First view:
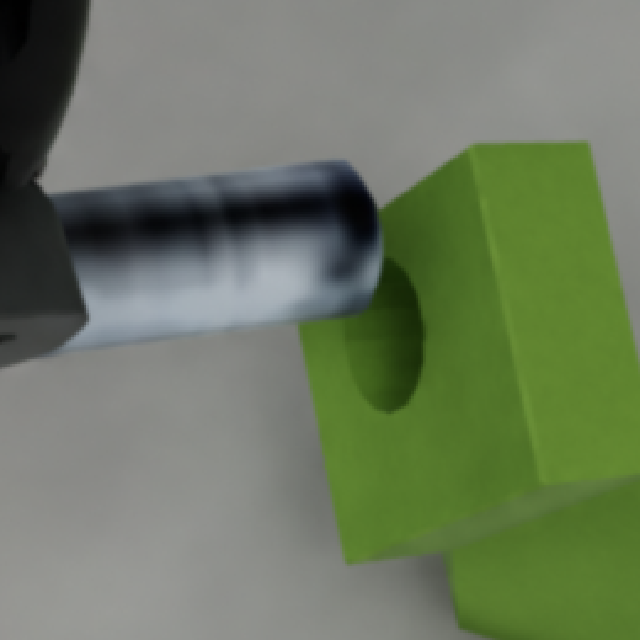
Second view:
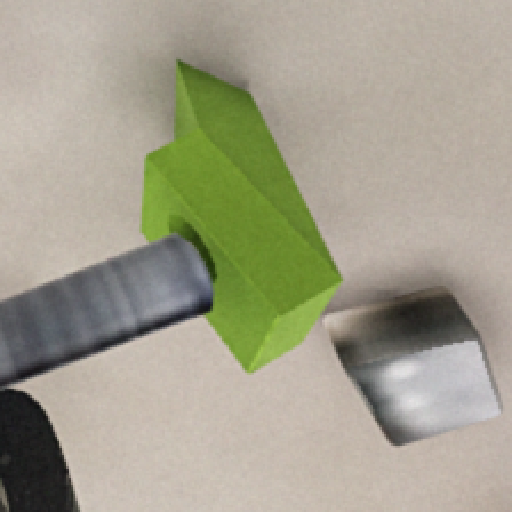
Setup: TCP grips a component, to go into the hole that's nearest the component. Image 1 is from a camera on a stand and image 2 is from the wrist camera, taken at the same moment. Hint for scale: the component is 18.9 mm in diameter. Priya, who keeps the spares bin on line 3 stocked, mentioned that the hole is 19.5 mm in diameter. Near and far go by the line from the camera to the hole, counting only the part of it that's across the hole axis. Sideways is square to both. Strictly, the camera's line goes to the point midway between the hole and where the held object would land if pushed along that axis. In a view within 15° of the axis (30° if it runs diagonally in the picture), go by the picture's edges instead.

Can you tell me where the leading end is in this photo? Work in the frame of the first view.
(361, 235)

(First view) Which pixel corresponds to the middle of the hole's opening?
(382, 334)

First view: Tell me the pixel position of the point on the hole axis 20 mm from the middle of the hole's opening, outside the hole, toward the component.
(240, 345)

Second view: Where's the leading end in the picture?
(198, 268)

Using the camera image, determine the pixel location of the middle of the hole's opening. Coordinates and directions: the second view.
(191, 248)

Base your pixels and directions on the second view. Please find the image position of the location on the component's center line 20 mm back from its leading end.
(119, 299)

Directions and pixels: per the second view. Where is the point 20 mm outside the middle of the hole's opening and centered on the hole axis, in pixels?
(124, 284)

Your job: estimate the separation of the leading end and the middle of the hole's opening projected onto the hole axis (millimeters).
5.6

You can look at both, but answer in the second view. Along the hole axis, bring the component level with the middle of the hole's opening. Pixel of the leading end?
(218, 257)

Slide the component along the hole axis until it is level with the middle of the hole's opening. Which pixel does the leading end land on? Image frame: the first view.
(400, 233)

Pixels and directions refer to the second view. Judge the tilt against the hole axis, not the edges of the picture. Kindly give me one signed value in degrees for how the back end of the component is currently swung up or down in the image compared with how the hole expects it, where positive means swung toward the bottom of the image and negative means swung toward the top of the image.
-8°

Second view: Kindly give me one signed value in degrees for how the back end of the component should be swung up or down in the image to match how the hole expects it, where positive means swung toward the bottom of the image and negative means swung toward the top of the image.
+8°

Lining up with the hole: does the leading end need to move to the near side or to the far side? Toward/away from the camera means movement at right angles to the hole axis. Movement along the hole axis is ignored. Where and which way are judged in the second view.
far side

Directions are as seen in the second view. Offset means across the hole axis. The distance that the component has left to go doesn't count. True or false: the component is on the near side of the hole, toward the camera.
True

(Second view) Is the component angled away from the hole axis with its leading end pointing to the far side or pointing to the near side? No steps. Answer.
near side

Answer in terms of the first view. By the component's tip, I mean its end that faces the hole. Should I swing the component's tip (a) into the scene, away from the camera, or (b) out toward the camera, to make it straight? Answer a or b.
a

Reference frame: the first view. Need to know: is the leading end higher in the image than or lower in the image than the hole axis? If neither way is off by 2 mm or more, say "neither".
higher

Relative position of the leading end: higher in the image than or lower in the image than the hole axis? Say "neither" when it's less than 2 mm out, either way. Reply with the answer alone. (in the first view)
higher
